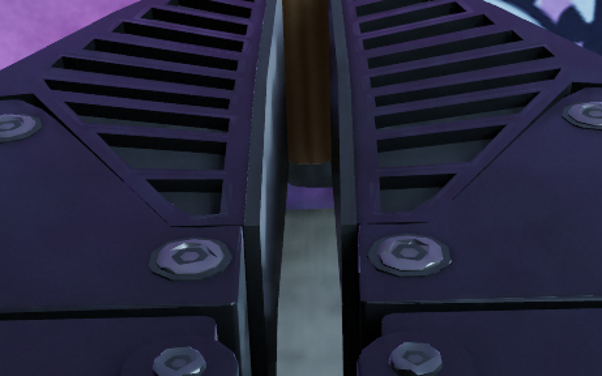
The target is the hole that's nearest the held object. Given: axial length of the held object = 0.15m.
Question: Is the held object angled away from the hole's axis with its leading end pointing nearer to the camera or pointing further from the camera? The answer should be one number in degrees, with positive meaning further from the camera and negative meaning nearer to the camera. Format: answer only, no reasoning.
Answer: -1
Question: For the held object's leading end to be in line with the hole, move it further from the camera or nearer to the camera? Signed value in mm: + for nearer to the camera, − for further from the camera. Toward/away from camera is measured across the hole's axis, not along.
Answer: -1.7
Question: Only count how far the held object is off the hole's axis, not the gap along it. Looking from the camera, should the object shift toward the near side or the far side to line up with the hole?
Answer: Far side
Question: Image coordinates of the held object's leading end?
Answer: x=309, y=159
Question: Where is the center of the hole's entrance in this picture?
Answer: x=323, y=173
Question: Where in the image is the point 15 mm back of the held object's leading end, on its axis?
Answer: x=306, y=49
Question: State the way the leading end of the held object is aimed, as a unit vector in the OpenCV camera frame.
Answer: [0.02, 0.90, 0.44]
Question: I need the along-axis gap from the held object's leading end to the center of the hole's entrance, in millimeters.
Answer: 3.0 mm
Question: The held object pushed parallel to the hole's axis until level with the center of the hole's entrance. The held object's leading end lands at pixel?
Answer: x=310, y=179
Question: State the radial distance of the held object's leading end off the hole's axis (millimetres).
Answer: 2.4 mm
